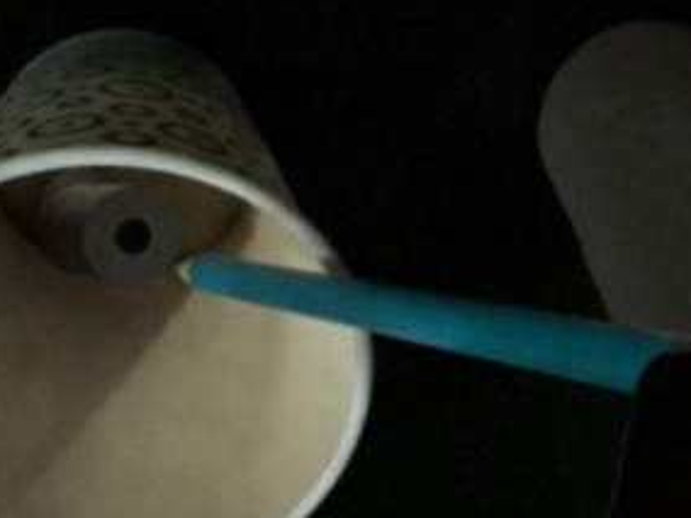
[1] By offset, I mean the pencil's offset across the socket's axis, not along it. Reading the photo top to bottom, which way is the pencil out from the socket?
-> Toward the bottom

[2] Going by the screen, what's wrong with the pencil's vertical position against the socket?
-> It's low

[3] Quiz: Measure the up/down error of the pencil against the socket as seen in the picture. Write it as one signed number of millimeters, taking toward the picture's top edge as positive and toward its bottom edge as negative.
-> -4.8 mm

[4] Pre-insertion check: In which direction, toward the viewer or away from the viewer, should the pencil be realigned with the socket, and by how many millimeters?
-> Away from the viewer, 2.5 mm

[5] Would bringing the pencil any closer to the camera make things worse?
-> Yes
